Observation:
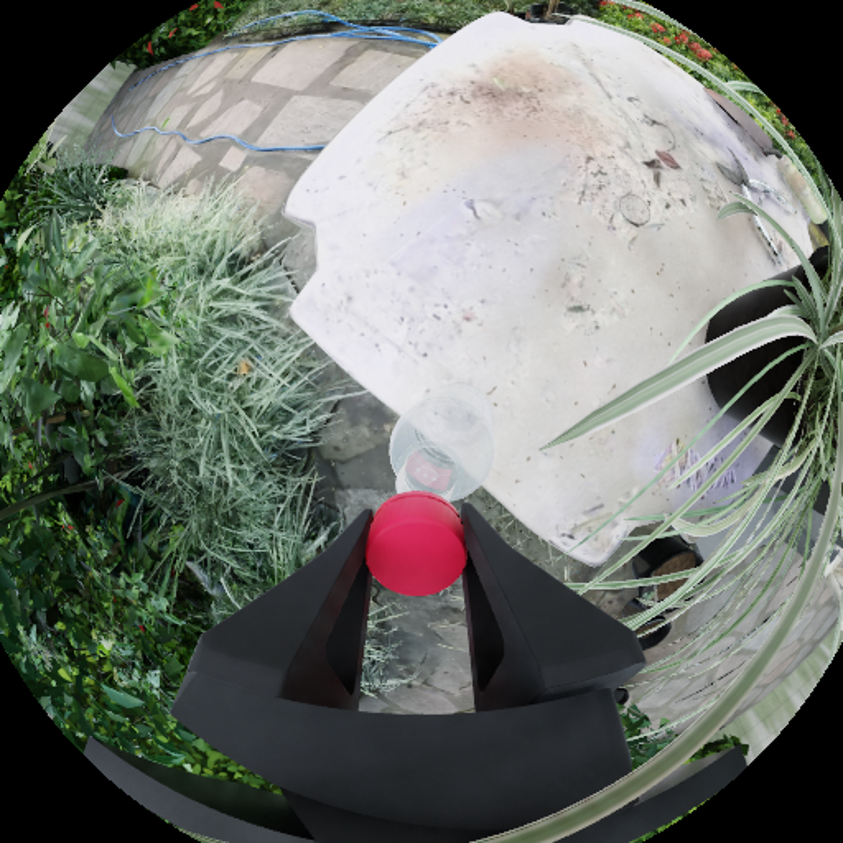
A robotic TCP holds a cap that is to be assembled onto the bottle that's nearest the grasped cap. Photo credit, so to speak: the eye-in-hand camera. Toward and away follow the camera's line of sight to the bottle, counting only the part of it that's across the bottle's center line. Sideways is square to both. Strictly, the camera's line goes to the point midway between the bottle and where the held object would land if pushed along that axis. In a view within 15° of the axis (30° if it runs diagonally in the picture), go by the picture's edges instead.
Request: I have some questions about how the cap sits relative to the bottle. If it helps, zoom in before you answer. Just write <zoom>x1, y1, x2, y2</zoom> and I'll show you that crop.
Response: <zoom>350, 420, 540, 610</zoom>
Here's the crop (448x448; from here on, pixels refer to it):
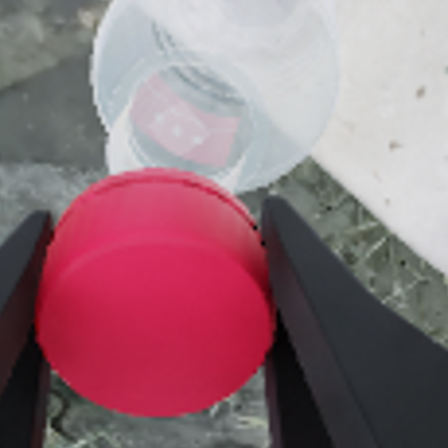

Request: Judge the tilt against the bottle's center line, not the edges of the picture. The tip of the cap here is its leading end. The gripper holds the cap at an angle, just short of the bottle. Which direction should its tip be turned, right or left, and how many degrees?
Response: Right, 10 degrees

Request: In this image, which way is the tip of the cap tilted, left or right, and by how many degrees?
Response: Left, 10 degrees

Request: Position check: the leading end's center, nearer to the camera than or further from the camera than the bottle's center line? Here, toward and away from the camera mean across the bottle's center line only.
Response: Further

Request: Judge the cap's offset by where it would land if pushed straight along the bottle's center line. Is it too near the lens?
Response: No

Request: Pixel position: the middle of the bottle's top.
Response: [173, 158]

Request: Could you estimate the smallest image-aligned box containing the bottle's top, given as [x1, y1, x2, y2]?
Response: [107, 92, 241, 219]

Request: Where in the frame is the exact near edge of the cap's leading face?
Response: [197, 173]

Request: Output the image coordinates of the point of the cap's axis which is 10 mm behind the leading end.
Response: [155, 301]

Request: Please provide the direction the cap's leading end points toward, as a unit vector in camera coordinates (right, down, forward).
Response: [0.00, -0.21, 0.98]

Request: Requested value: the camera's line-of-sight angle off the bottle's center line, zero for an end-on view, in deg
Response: 25°

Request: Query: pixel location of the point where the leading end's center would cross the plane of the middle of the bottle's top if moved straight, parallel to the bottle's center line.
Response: [190, 181]
